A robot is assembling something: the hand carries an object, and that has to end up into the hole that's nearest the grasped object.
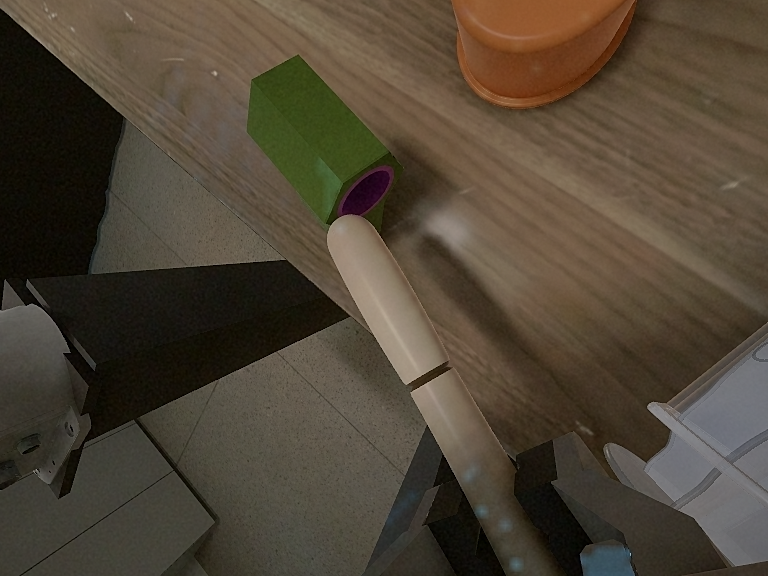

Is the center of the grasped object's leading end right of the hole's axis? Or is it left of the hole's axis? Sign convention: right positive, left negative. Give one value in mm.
-11.9
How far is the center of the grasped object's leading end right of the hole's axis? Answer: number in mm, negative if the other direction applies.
-11.9
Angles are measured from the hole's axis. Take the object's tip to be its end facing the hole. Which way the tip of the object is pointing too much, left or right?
It points too much to the right.
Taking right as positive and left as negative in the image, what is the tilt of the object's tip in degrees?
8°
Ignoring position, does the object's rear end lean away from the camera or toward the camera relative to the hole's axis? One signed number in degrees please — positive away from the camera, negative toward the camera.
-12
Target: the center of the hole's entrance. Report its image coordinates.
(366, 195)
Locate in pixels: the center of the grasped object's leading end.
(341, 221)
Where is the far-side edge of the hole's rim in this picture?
(372, 205)
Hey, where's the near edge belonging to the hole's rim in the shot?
(358, 183)
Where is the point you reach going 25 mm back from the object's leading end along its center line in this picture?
(376, 283)
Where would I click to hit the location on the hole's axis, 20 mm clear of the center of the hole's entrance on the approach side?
(405, 239)
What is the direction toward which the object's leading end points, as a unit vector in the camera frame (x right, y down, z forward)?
[-0.47, -0.82, 0.33]
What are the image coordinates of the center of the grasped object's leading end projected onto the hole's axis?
(370, 199)
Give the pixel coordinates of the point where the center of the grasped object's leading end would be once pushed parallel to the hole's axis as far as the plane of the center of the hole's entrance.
(338, 217)
